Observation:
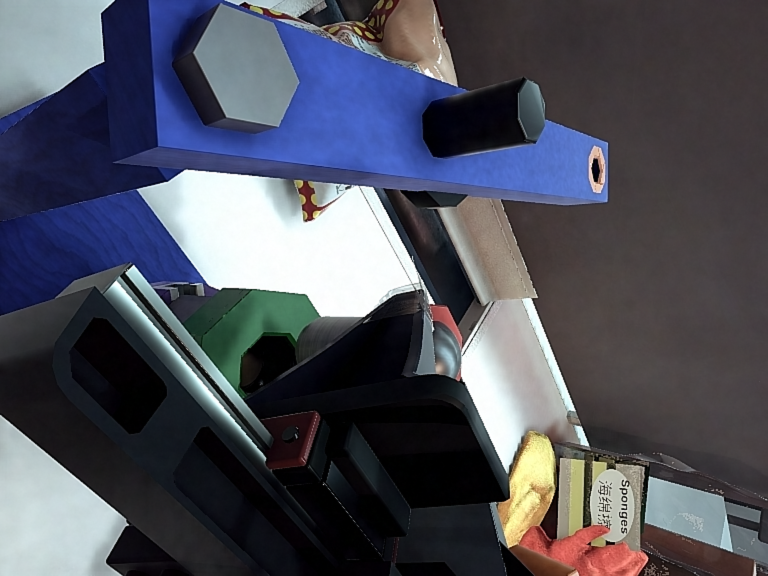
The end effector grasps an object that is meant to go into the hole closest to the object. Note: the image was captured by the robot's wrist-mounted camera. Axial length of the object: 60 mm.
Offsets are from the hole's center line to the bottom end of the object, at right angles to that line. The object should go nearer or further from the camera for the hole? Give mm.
Nearer, 3.1 mm.
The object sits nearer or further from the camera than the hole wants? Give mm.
Further, 3.1 mm.
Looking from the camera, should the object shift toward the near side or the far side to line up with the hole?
Near side
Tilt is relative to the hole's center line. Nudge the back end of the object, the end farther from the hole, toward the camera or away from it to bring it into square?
Toward the camera
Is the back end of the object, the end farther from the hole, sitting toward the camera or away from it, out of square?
Away from it
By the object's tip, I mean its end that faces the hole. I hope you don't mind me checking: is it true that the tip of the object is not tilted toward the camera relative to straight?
No
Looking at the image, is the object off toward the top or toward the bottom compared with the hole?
It's off toward the top of the image.
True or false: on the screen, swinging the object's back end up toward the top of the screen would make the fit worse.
True
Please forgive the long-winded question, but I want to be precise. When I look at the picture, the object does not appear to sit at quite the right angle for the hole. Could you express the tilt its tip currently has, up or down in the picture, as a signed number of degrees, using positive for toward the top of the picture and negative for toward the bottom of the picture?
-4°
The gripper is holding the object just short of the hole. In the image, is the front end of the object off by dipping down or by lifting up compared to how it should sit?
down
